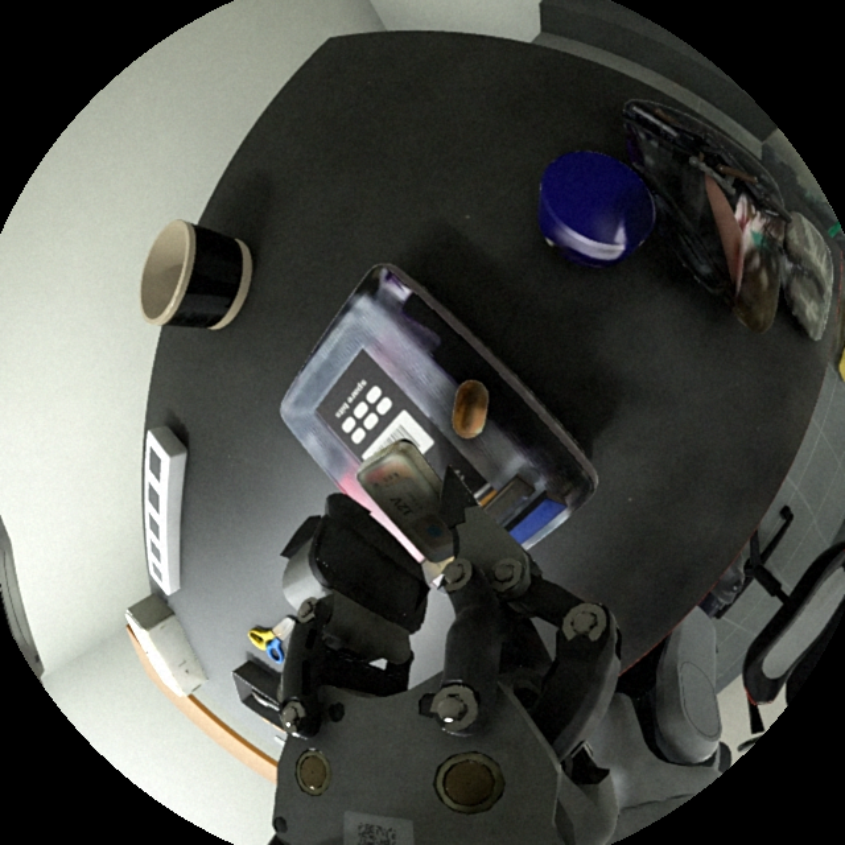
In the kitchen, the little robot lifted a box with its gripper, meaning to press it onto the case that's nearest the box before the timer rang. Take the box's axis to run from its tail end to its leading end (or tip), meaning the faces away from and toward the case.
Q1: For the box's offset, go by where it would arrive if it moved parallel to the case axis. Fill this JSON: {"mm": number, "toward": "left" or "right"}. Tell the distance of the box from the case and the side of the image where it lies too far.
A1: {"mm": 13.1, "toward": "right"}
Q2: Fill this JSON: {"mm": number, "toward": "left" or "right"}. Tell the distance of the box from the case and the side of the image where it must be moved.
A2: {"mm": 13.1, "toward": "left"}
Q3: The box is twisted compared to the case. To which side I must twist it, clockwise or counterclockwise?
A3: Counterclockwise
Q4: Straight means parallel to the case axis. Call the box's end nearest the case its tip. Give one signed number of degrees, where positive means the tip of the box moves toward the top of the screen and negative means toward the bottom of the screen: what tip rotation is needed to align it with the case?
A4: -14
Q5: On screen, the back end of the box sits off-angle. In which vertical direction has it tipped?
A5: Down
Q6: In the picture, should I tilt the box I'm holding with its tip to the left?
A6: No
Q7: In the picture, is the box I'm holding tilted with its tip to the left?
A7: Yes
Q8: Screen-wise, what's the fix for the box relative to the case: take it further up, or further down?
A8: Take it further up on the screen.
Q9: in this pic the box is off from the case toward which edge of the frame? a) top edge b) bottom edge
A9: b
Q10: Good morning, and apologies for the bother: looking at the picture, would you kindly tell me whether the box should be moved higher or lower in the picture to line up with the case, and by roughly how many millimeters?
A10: Higher, by 15.5 mm
